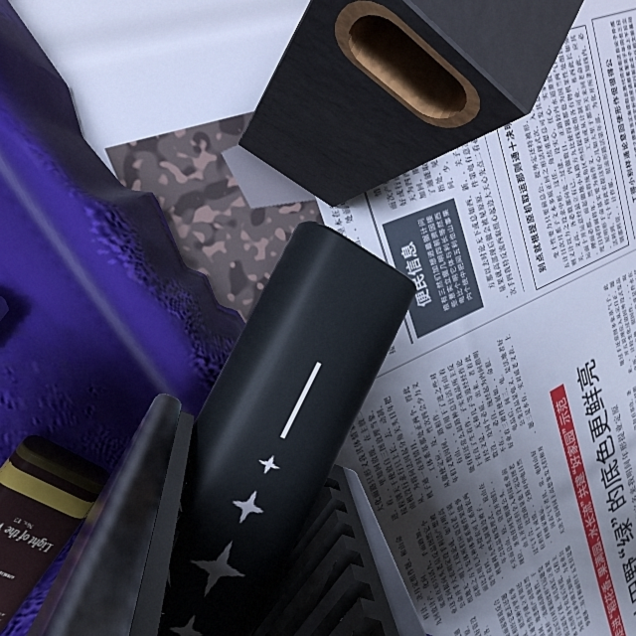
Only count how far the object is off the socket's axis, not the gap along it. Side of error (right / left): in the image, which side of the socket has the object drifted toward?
Right
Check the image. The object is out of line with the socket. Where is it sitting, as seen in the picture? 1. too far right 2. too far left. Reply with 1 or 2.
1
